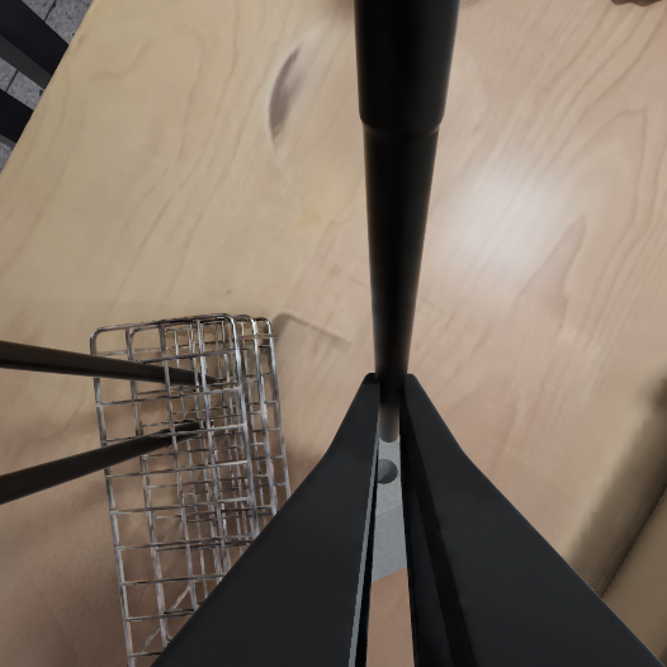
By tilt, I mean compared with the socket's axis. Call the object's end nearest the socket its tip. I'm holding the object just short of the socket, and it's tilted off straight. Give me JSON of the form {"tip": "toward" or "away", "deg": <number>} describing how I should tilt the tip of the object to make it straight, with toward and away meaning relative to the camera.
{"tip": "toward", "deg": 27}
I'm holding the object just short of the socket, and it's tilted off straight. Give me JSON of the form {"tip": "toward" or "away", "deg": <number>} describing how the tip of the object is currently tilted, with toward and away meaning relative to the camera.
{"tip": "away", "deg": 27}
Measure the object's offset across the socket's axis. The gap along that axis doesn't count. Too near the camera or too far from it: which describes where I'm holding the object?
Too near the camera.
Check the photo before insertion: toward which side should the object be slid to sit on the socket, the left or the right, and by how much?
The left, 1.9 mm
